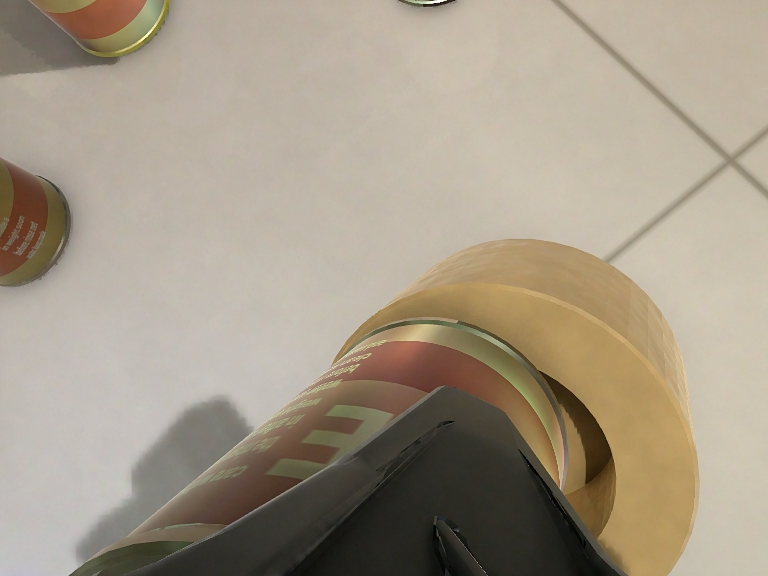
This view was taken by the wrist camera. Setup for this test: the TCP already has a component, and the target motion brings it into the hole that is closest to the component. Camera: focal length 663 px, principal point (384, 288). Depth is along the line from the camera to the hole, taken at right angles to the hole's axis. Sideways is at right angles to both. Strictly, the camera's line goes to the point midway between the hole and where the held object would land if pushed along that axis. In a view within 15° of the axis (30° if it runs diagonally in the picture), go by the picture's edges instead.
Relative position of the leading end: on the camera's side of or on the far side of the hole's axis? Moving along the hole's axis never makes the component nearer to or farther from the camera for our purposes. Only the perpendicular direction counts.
camera's side
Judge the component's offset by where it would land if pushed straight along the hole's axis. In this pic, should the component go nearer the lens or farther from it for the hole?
Farther
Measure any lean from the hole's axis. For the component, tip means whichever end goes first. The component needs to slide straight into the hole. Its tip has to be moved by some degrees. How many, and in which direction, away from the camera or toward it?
3.9 degrees, toward the camera.
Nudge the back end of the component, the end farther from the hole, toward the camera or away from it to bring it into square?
Away from it
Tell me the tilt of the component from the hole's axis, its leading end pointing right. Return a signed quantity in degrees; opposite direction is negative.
-0.7
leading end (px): (437, 438)
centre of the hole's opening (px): (488, 468)
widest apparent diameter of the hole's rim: 251 px
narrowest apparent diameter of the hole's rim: 206 px
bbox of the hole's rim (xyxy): [376, 354, 616, 573]
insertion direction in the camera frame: [0.35, -0.27, 0.90]
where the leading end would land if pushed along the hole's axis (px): (453, 412)
